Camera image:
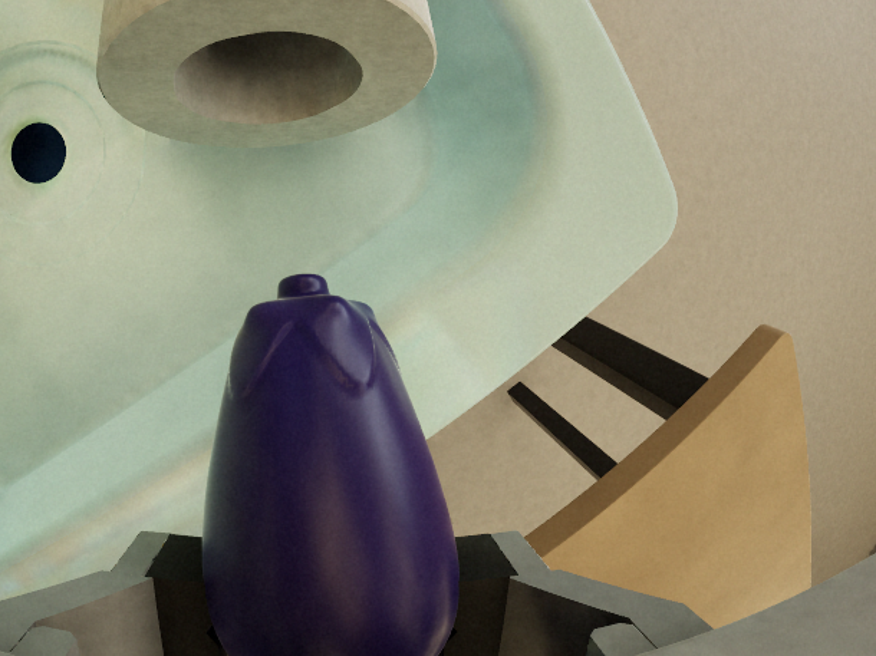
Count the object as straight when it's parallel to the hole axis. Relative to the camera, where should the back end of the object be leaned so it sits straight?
Away from the camera

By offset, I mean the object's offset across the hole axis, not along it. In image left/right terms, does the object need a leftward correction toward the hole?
Yes

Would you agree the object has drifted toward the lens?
No
